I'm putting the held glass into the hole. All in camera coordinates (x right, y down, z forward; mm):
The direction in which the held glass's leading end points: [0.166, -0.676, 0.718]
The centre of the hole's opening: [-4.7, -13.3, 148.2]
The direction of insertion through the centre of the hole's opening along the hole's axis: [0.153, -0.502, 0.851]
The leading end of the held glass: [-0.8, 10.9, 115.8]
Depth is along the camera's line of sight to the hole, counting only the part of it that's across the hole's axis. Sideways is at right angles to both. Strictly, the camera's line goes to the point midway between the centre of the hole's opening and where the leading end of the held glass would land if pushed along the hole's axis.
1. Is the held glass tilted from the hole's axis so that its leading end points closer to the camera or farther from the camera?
closer
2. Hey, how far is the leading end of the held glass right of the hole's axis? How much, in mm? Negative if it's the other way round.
10.9
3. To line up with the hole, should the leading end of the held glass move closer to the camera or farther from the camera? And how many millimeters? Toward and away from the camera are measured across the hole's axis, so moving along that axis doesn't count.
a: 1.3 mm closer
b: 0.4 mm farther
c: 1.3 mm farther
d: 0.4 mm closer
a
